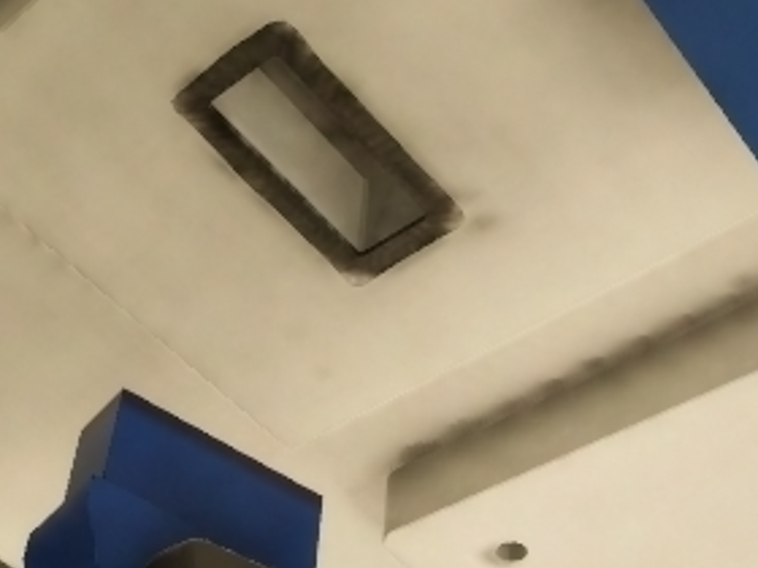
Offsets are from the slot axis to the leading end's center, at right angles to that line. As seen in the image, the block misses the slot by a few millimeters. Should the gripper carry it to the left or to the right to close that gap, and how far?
To the right, 5.5 mm
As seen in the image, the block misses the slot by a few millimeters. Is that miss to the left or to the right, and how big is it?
To the left, 5.5 mm
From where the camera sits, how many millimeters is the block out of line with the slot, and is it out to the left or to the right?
5.5 mm, to the left
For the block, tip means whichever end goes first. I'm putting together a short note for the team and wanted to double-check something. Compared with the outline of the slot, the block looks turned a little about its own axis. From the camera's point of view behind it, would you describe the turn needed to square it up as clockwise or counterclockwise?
Clockwise
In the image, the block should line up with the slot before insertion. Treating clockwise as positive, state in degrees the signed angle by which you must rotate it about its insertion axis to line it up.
+12°
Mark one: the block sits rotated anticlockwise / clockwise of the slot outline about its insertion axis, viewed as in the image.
anticlockwise
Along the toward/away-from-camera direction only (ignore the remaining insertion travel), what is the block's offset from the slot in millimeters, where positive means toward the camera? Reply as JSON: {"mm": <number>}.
{"mm": -12.0}
